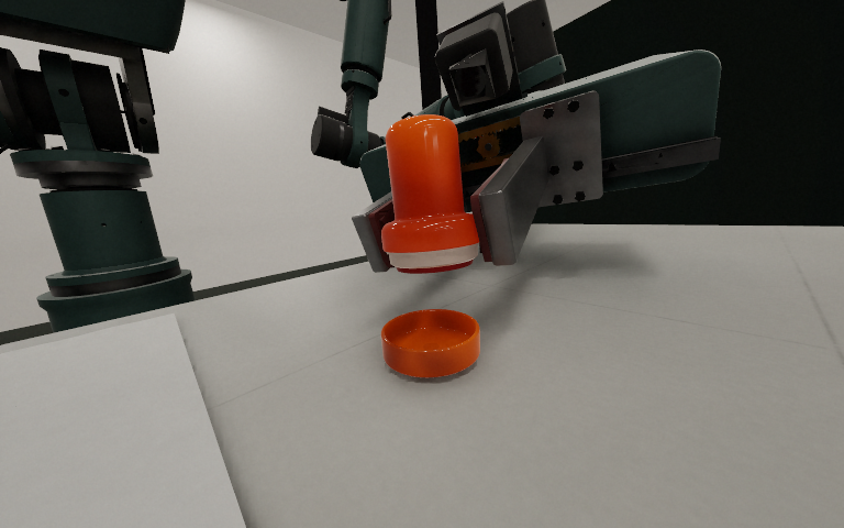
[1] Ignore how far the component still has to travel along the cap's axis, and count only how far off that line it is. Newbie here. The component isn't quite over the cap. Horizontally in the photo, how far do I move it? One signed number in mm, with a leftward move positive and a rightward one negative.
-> +2 mm
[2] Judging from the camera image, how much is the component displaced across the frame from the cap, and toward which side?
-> 2 mm toward the right
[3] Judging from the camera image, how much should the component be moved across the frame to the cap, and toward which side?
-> 2 mm toward the left
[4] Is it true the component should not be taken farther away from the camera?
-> Yes
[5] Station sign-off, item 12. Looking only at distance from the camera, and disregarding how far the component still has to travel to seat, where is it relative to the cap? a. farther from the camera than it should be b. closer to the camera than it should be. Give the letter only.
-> a
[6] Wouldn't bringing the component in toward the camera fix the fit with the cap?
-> Yes
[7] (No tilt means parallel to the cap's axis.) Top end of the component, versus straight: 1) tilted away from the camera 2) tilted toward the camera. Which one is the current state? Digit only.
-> 1
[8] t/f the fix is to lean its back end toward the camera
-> true
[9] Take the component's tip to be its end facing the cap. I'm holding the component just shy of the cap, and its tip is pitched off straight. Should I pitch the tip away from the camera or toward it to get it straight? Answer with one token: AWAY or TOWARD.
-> AWAY
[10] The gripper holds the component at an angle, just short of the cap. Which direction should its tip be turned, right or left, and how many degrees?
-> Left, 2 degrees
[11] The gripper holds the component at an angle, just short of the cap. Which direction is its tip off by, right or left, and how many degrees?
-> Right, 2 degrees
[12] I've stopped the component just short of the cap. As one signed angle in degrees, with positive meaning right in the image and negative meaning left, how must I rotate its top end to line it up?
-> 2°
